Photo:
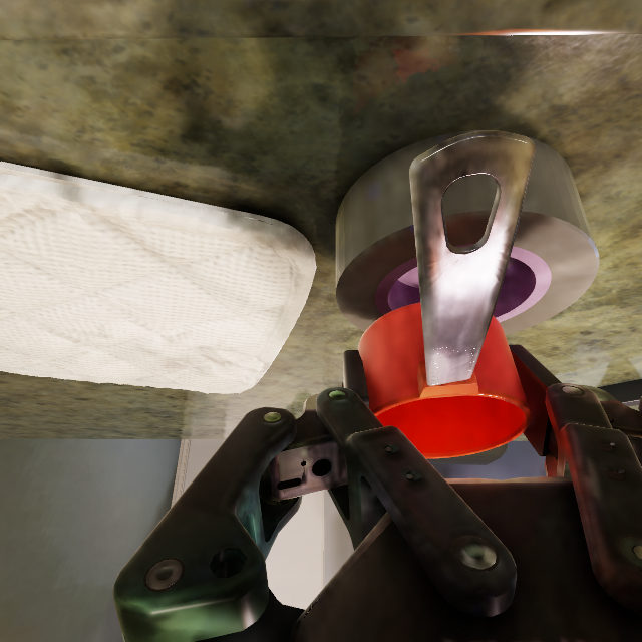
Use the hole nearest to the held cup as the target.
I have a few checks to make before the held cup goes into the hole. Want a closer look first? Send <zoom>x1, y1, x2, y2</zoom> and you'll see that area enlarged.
<zoom>230, 200, 570, 540</zoom>
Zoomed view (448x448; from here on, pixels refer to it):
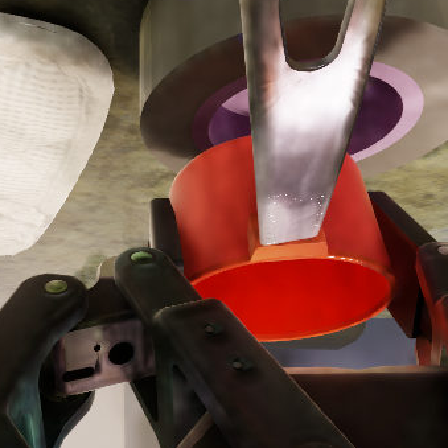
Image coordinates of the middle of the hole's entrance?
(302, 125)
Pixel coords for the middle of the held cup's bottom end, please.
(260, 183)
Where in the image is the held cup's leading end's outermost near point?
(250, 130)
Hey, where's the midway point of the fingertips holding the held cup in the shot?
(260, 221)
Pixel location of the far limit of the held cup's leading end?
(269, 224)
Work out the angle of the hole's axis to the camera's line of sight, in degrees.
60°
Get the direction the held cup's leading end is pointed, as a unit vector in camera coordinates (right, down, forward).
[0.00, -0.81, 0.59]
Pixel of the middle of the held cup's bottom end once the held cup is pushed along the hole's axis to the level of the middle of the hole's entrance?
(255, 130)
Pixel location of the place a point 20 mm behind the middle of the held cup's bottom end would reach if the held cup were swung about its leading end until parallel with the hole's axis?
(268, 252)
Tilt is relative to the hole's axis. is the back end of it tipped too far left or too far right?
right
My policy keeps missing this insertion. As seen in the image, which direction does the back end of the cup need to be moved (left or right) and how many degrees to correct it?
Left, 3 degrees
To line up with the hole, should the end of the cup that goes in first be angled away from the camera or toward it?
toward
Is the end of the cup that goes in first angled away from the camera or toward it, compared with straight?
away
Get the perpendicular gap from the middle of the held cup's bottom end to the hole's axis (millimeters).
13 mm
